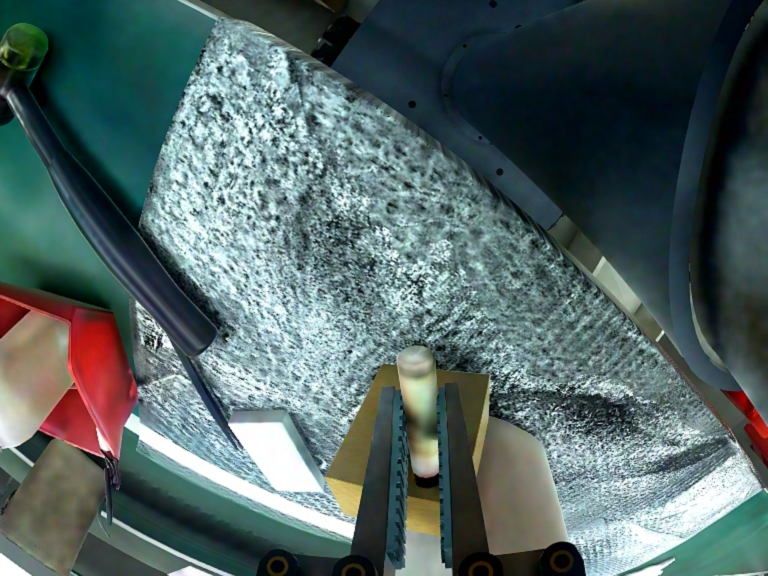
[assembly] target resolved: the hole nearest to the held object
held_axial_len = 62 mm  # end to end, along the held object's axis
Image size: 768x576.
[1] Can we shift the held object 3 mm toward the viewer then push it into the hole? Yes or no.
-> No. Swing the held object's rear end 4° toward the viewer, pivoting on its leading end. Then make that move, and push it straight in.
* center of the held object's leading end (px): [426, 467]
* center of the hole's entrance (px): [427, 473]
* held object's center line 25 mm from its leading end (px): [423, 429]
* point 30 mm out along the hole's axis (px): [422, 431]
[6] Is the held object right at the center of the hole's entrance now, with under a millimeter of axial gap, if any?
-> yes
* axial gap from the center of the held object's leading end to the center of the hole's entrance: 0 mm
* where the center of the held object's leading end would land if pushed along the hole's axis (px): [427, 468]
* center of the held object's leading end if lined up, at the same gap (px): [427, 473]
